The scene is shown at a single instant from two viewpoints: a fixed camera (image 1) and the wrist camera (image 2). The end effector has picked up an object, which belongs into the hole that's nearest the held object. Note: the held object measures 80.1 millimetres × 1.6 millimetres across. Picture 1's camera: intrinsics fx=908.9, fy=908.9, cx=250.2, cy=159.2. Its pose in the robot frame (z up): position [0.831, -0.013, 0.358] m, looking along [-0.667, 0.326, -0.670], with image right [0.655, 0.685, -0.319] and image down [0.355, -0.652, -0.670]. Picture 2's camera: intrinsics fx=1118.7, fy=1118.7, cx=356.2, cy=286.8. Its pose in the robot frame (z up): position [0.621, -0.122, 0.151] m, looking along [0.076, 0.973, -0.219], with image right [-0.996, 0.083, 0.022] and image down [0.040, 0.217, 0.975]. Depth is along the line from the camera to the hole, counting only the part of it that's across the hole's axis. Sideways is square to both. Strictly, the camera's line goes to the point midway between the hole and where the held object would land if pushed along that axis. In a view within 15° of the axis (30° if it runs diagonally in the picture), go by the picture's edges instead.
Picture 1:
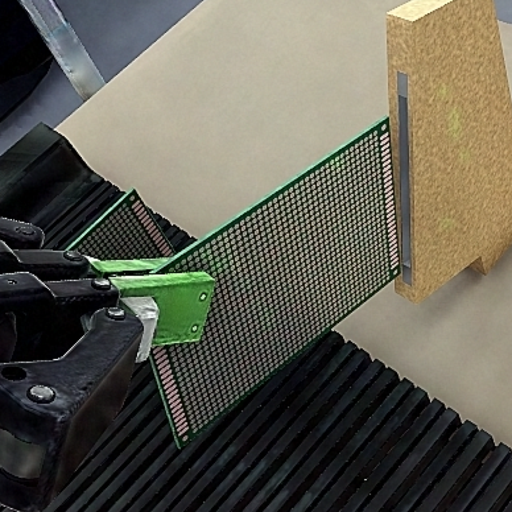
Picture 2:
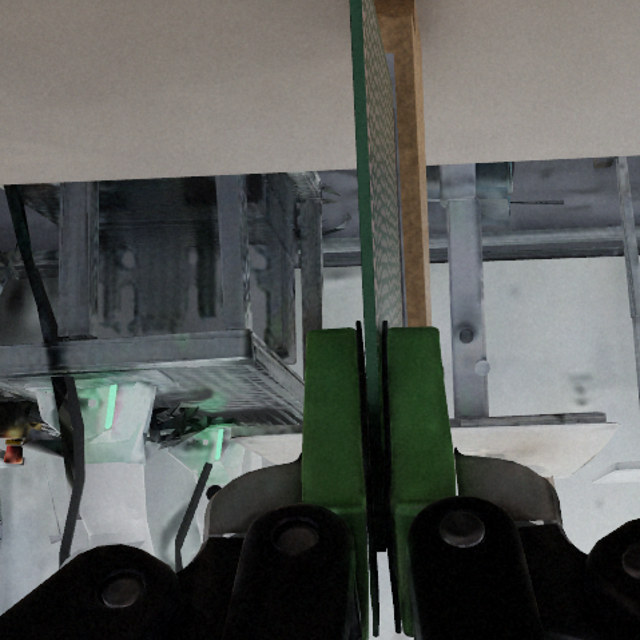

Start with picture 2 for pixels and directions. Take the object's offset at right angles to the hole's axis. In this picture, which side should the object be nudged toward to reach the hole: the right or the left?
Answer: It should be nudged toward the left.
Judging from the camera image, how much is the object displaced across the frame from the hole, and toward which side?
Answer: 1 mm toward the right
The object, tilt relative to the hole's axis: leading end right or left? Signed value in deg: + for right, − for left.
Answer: 0
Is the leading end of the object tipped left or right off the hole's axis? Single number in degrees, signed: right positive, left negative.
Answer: 0
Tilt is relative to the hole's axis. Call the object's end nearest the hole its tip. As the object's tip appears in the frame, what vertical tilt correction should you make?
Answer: Tip tilted up
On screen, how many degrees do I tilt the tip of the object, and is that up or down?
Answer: 3°, up
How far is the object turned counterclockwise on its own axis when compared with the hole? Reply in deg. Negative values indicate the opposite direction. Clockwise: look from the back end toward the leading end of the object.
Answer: 0
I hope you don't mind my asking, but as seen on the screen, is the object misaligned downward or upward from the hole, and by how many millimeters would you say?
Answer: Upward, 4 mm
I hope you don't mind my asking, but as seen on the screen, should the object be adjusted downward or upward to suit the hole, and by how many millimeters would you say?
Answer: Downward, 4 mm
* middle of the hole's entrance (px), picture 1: [404, 186]
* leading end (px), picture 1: [394, 199]
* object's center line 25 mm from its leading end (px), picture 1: [350, 230]
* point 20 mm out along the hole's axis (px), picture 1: [370, 209]
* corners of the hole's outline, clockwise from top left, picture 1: [398, 94], [406, 98], [410, 268], [402, 263]
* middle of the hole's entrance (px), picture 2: [393, 268]
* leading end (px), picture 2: [396, 253]
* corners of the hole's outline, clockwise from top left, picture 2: [376, 96], [393, 95], [411, 436], [394, 437]
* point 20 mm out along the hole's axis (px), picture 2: [390, 274]
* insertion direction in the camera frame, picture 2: [0.07, -0.08, 0.99]
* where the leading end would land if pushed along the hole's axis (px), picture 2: [397, 252]
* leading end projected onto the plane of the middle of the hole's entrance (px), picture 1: [403, 193]
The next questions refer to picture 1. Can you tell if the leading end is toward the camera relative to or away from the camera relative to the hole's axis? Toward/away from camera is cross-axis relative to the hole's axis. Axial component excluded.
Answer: away
